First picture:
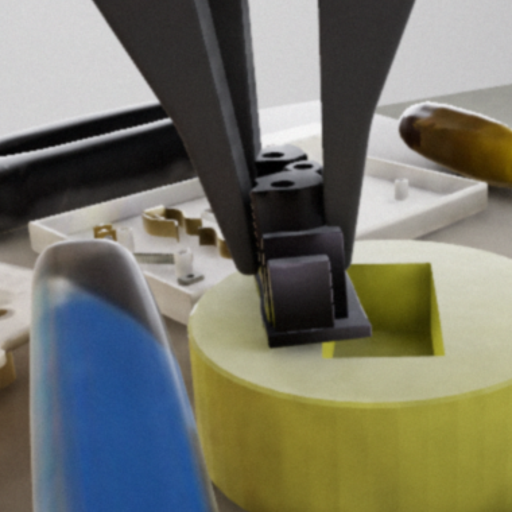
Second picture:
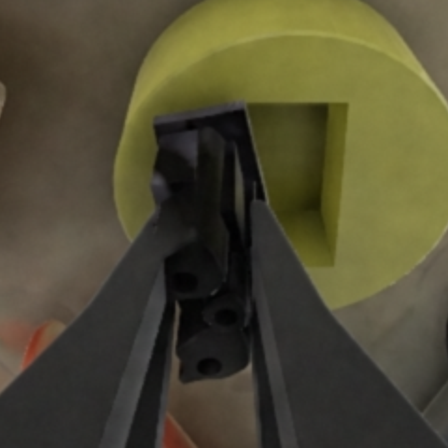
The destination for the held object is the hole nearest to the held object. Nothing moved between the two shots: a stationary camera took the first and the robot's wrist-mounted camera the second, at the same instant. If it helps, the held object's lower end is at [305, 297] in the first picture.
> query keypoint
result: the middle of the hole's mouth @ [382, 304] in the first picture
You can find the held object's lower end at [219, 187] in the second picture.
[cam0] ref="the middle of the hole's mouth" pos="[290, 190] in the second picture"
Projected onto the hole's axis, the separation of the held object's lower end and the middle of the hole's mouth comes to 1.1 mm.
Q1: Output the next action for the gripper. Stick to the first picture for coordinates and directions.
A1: Twist the held object 12° clockwise, as seen from its rear end. Shift the held object 14.9 mm to the right and 2.7 mm nearer to the camera. Then push it straight in.
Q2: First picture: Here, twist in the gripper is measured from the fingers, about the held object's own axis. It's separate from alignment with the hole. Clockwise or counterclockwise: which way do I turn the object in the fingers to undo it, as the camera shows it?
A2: clockwise
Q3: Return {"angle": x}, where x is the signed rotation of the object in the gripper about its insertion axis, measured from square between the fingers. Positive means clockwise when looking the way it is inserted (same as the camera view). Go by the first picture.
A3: {"angle": -12}
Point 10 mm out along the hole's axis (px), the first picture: [381, 257]
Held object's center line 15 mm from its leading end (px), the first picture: [301, 225]
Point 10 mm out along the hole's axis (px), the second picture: [297, 229]
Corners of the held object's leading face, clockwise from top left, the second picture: [151, 116], [245, 98], [279, 251], [195, 266]
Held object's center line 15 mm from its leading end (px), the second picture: [219, 250]
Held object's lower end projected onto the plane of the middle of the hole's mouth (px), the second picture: [219, 183]
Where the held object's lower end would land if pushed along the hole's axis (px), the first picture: [305, 302]
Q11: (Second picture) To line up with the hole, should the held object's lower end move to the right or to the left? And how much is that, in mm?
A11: Right, 14.8 mm
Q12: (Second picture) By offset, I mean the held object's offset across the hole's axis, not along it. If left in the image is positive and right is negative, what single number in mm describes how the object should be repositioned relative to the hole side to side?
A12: -14.8 mm
